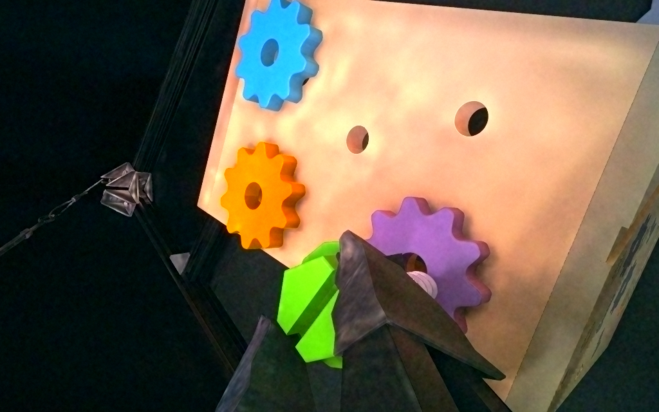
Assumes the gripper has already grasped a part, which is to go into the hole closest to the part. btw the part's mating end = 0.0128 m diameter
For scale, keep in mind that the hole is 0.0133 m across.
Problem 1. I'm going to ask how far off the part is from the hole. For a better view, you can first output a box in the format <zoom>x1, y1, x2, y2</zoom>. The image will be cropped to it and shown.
<zoom>340, 230, 460, 350</zoom>
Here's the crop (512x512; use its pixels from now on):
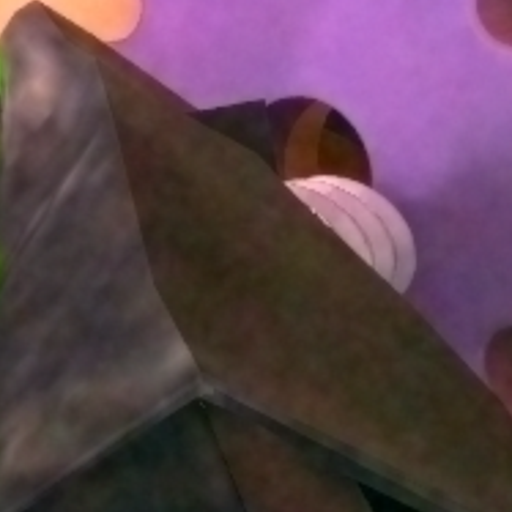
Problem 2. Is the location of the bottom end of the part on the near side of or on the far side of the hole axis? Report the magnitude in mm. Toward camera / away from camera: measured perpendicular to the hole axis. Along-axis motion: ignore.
Near side, 5 mm
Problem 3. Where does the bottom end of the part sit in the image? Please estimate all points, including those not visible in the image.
(358, 243)
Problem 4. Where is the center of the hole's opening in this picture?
(300, 175)
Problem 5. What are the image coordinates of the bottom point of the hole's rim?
(316, 255)
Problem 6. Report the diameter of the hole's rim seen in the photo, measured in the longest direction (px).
160 px
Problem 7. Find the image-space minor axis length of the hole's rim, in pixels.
134 px
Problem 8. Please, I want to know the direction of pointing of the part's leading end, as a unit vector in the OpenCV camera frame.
[0.62, 0.04, 0.79]
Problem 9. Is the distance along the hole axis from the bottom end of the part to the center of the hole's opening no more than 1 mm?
Yes
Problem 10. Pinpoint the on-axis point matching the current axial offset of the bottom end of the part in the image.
(295, 176)
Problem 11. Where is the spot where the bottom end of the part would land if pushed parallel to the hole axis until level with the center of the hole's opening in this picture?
(362, 242)
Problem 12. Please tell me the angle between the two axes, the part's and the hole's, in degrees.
3 deg
